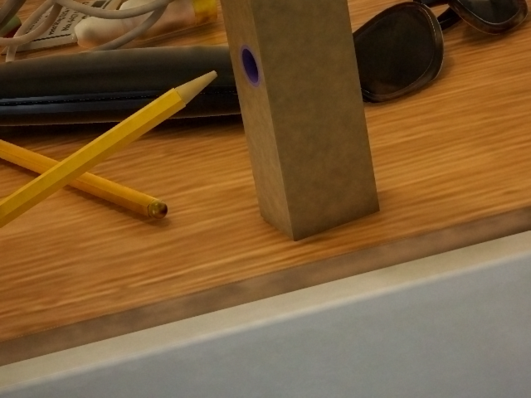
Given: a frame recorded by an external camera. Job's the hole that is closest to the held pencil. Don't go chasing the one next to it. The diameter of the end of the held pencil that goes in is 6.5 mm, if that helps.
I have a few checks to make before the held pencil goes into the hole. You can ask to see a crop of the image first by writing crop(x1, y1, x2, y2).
crop(140, 20, 280, 160)
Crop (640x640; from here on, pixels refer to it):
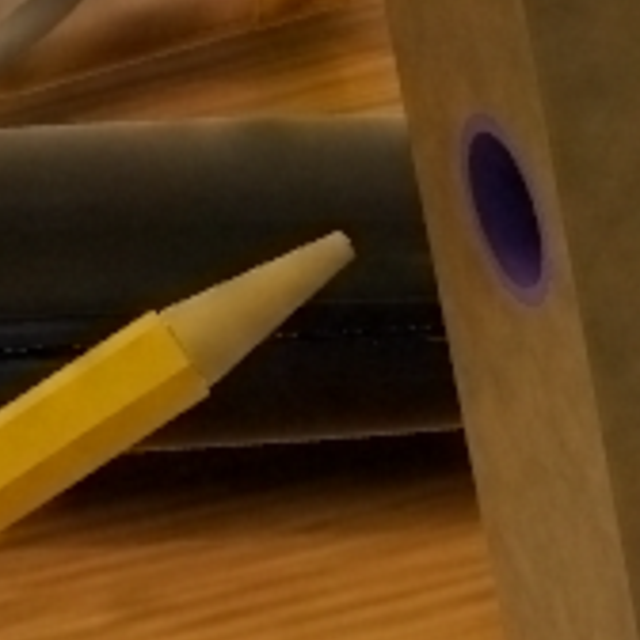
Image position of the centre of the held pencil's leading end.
[348, 242]
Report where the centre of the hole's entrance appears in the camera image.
[505, 210]
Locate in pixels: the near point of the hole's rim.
[532, 201]
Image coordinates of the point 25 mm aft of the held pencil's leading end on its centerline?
[62, 429]
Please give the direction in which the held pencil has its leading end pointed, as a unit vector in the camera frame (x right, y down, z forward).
[0.83, -0.55, 0.04]
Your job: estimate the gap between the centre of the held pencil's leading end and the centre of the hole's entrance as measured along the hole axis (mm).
12.9 mm
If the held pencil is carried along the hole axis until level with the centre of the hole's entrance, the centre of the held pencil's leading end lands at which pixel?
[506, 192]
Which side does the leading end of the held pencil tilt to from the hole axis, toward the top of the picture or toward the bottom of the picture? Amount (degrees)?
Up, 15 degrees
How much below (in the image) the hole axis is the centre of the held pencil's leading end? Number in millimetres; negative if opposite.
-1.2
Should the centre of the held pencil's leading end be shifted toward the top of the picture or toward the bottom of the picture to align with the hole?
Down
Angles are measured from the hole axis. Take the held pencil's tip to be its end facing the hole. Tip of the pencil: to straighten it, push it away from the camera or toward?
Away
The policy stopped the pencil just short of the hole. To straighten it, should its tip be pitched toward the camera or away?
Its tip should be pitched away from the camera.
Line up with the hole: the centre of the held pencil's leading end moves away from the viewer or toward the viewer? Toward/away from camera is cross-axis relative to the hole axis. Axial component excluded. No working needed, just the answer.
Away
